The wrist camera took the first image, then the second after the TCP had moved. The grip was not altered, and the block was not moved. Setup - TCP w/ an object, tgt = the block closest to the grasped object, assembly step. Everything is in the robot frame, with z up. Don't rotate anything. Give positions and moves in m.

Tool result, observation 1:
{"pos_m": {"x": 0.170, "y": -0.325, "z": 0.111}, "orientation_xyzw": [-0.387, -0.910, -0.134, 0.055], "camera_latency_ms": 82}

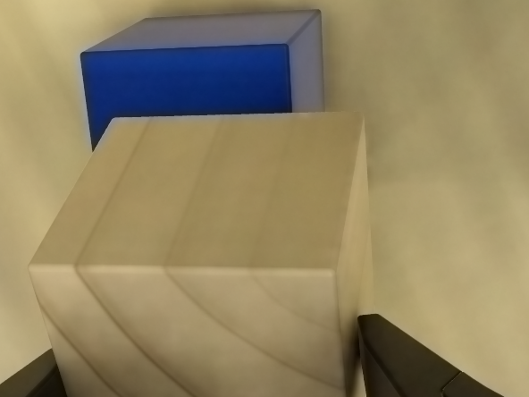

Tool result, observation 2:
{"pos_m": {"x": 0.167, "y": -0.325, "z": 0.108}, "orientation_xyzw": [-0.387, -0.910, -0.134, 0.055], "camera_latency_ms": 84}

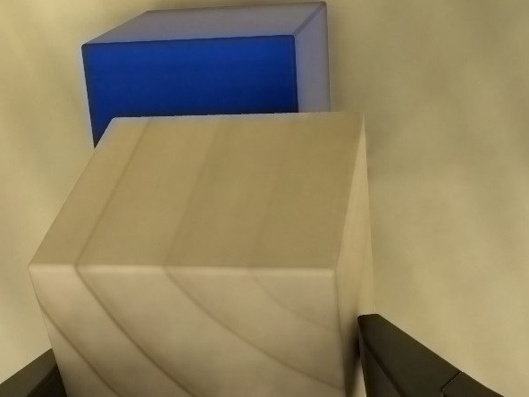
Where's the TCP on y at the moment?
-0.325 m
